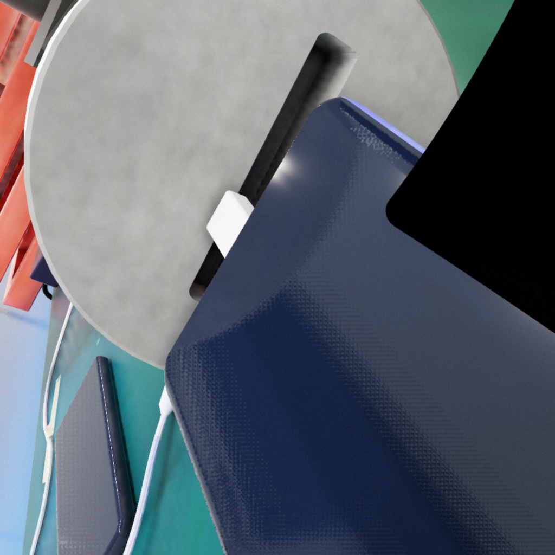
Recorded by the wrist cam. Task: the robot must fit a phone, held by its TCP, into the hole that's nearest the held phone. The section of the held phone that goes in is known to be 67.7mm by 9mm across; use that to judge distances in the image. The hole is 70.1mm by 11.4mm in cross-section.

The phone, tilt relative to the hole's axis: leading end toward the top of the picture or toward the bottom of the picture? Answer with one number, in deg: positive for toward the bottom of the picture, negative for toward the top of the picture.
-14
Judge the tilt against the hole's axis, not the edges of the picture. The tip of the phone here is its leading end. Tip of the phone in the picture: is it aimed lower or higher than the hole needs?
higher
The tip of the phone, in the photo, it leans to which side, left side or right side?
left
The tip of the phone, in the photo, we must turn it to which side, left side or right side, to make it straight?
right
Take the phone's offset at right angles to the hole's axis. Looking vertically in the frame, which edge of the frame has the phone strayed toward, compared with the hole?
The bottom edge
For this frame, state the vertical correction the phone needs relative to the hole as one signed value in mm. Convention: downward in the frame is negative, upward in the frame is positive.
+7.0 mm
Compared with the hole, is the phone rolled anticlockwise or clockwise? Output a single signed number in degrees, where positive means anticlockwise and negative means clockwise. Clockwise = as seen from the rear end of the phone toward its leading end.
2
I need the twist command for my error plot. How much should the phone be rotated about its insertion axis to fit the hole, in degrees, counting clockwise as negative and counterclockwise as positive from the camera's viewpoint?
-2°
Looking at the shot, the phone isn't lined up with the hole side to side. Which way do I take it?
Right
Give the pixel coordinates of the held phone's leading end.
x=225, y=211
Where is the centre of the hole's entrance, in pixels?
x=271, y=177
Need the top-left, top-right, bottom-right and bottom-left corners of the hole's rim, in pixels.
x=322, y=27, x=360, y=54, x=225, y=312, x=185, y=296
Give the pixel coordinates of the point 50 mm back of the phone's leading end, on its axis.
x=314, y=344
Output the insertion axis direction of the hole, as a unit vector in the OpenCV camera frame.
[-0.35, -0.32, 0.88]
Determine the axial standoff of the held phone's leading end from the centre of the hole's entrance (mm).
1.5 mm
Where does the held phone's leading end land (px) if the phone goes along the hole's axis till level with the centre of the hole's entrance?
x=223, y=210
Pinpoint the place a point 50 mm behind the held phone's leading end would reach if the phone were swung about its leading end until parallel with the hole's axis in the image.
x=311, y=282
